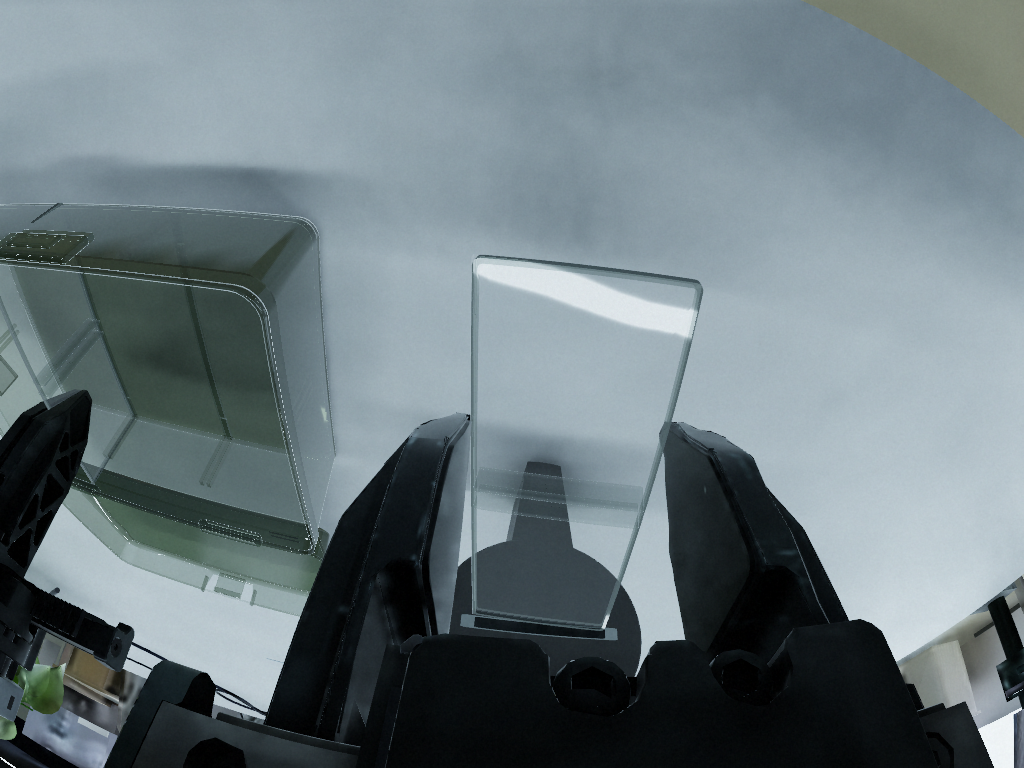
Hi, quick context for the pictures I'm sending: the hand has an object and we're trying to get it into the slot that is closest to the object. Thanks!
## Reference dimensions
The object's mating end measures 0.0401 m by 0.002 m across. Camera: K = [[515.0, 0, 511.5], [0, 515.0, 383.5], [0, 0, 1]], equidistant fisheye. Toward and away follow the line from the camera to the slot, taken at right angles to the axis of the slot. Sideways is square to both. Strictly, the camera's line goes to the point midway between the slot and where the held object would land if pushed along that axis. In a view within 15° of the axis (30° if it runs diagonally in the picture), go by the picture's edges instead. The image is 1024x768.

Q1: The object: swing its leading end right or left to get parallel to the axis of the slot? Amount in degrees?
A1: left, 11°
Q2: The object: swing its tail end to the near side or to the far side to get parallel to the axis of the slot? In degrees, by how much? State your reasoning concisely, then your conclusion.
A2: Leading end at (538, 621)
50 mm back along its center line: (556, 511)
If it were straight, that would be at (586, 541)
The difference has a component of 13.4 px to the far side
At about 3.56 px/mm, that's 13.4 / 3.56 = 3.8 mm
Its tail end leans asin(3.8 / 50) = 4° that way, so its leading end points to the near side
So: near side, 4°
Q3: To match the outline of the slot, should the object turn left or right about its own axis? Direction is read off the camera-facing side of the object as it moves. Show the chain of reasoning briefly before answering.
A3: Across its leading end, its midline runs from (474, 611) to (602, 628)
Matched to the slot, that would run from (473, 617) to (602, 622)
So it's rolled about 7° left
So: right
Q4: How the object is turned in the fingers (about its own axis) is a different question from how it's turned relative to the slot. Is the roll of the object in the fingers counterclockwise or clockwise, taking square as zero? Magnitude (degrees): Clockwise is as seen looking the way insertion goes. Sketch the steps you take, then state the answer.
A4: Across its leading end, its midline runs from (474, 611) to (602, 628)
Square in the fingers, that would run from (473, 616) to (602, 623)
So it's rolled about 5° clockwise
So: clockwise, 5°
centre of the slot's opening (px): (541, 629)
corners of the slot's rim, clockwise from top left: (474, 616), (604, 628), (605, 638), (473, 627)
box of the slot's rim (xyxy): [473, 616, 605, 638]
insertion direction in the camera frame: [-0.17, 0.73, 0.66]
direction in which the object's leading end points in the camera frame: [-0.05, 0.84, 0.54]
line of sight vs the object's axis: 31°
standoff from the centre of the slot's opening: 5.1 mm
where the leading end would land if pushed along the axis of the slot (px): (534, 627)
